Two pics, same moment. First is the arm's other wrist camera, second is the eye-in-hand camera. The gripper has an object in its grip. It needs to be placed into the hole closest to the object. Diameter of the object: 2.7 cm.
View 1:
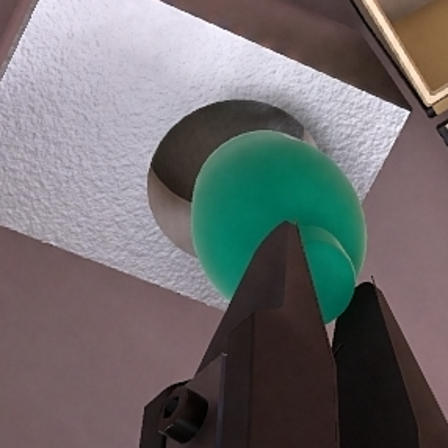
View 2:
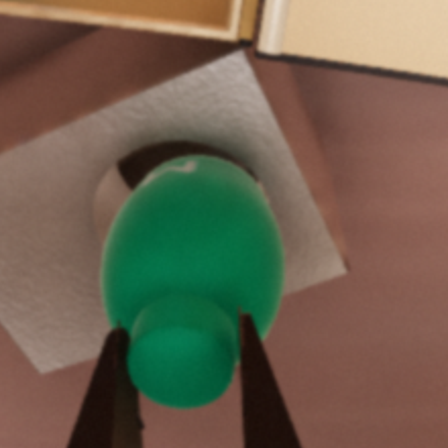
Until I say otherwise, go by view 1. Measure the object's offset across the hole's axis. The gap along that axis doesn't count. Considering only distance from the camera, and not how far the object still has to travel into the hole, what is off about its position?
It is too far from the camera
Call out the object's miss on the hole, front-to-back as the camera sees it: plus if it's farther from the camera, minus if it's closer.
+2.0 mm
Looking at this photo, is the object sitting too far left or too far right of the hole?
It's sitting too far right.
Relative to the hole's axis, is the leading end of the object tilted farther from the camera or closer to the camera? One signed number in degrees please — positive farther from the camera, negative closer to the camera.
3
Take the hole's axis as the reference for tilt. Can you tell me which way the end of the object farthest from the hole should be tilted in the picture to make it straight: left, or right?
Left
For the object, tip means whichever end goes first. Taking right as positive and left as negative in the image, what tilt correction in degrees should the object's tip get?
5°
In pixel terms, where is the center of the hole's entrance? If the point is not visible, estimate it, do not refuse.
(236, 183)
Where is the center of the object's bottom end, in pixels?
(259, 194)
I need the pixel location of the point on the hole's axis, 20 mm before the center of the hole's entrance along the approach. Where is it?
(248, 232)
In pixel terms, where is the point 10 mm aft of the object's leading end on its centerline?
(270, 213)
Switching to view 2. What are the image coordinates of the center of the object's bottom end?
(200, 216)
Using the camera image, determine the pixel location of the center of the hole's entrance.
(181, 219)
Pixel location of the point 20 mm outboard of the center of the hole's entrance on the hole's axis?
(173, 293)
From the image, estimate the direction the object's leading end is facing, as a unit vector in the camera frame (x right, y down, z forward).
[0.02, -0.35, 0.93]
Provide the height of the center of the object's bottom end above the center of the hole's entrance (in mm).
2.3
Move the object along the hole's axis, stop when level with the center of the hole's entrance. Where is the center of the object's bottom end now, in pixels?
(200, 209)
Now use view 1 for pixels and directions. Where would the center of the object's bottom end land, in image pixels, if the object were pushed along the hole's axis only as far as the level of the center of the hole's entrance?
(258, 188)
